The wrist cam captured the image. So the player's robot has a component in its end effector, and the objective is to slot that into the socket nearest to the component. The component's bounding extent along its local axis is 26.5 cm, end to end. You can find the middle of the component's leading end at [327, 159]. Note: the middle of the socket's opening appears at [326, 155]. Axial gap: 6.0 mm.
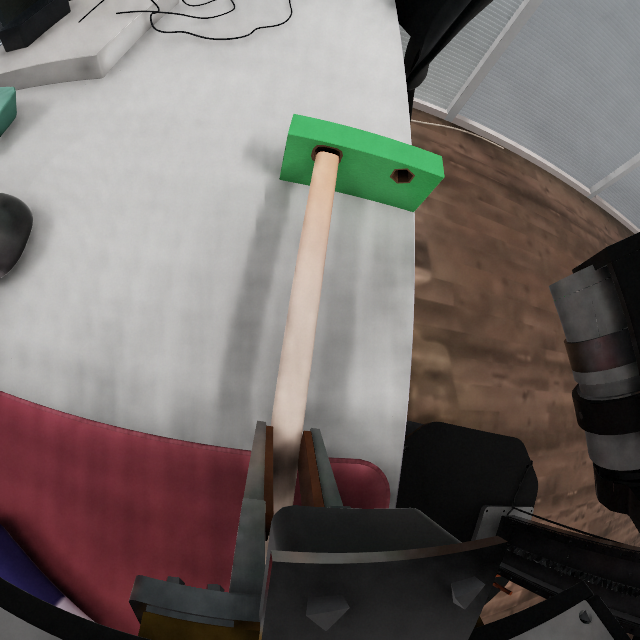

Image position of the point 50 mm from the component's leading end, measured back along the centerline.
[315, 228]
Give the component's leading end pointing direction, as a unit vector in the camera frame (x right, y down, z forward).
[0.12, -0.95, 0.29]
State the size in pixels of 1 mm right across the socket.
1.7
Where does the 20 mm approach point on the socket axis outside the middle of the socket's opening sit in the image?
[323, 179]
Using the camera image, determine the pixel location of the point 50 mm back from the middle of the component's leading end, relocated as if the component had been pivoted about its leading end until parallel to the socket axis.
[316, 230]
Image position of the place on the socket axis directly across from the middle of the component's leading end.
[325, 162]
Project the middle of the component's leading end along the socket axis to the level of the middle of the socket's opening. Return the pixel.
[328, 152]
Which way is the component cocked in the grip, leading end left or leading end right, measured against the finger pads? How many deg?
0 deg
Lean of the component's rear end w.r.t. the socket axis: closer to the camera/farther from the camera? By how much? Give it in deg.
closer, 1 deg
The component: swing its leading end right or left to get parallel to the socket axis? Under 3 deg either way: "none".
none
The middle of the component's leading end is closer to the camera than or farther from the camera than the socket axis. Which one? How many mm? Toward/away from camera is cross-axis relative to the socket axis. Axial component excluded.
closer, 3 mm
